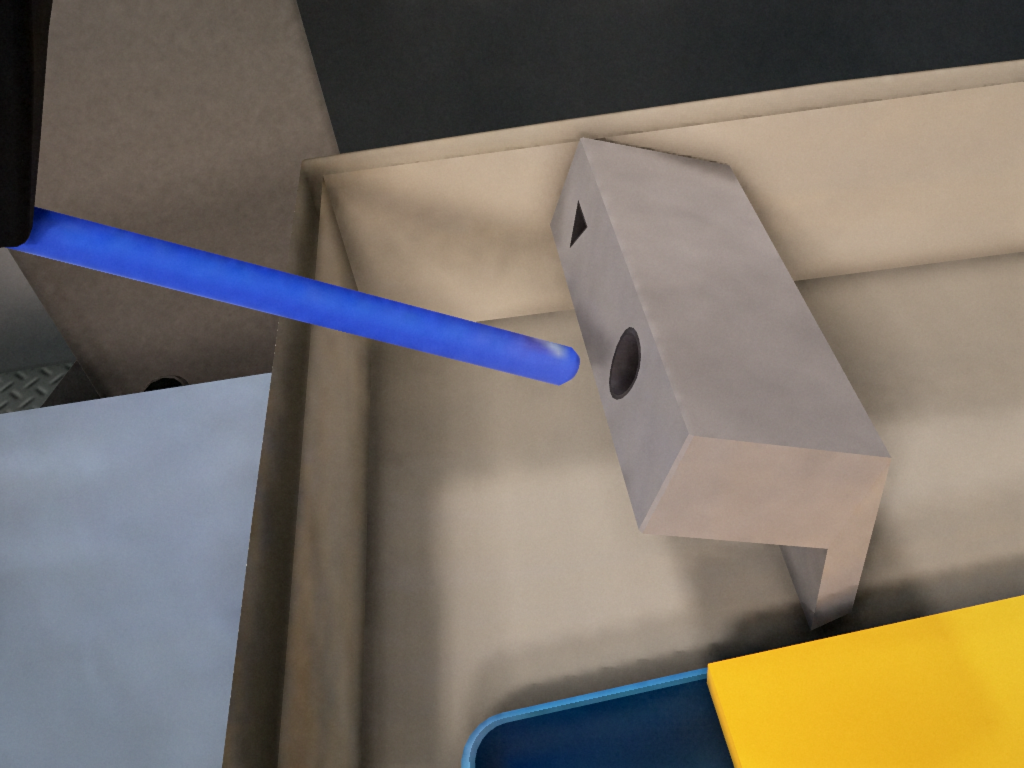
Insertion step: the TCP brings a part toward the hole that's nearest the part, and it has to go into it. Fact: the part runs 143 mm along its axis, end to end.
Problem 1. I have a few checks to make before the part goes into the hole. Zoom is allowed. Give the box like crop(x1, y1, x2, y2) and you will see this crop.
crop(430, 200, 780, 550)
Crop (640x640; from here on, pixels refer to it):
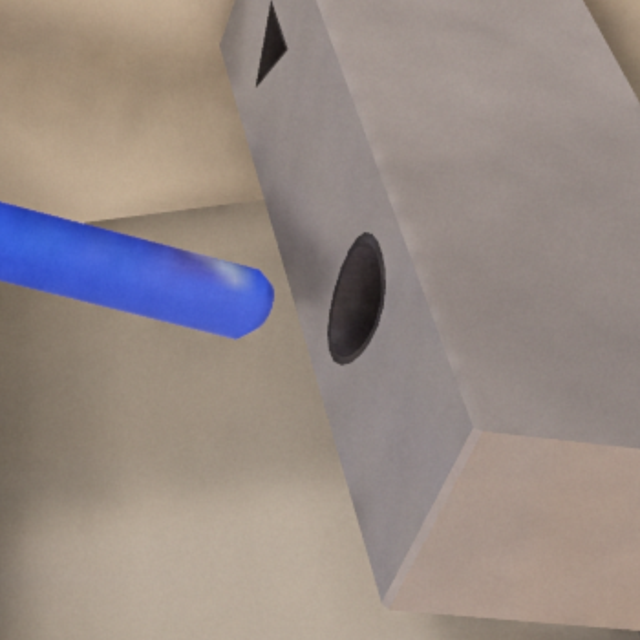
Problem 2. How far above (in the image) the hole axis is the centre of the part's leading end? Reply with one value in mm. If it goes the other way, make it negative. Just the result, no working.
-1.6
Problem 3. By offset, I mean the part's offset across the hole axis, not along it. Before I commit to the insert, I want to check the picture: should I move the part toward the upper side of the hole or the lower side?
Move it toward the upper side in the picture.
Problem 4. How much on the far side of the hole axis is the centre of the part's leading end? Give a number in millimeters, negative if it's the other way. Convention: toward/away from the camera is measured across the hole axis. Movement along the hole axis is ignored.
-3.8
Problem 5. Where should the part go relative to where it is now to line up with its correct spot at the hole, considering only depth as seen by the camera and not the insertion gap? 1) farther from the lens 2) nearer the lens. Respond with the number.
1
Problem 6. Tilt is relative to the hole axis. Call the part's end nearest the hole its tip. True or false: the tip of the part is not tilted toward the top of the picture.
True
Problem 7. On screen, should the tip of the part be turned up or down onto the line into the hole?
up
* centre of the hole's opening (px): (355, 304)
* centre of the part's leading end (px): (266, 310)
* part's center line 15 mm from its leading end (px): (116, 272)
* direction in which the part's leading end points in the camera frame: [0.93, 0.23, 0.30]
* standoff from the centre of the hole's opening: 10.3 mm
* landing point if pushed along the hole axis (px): (368, 323)
